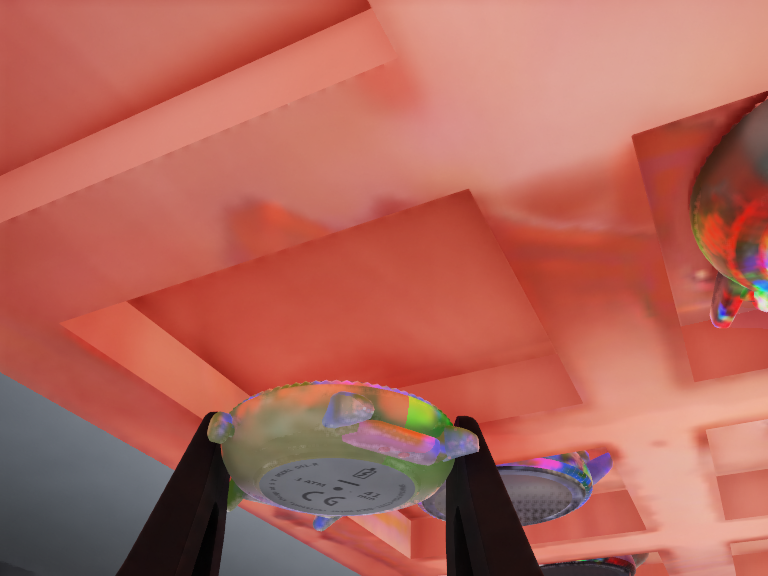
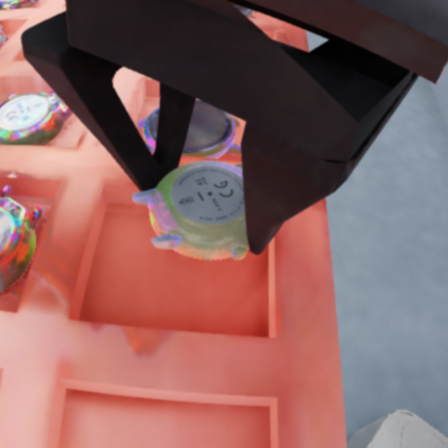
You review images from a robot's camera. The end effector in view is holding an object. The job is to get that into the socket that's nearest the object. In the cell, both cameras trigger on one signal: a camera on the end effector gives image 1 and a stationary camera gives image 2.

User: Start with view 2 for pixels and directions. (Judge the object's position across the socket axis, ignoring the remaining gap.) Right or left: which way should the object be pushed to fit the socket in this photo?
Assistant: It should be pushed to the left.
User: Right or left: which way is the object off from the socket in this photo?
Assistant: It's off to the right.
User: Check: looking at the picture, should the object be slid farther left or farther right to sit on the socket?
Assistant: Farther left
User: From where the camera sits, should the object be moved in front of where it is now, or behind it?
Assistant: in front
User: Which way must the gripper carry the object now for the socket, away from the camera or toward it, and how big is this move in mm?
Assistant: Toward the camera, 16 mm.
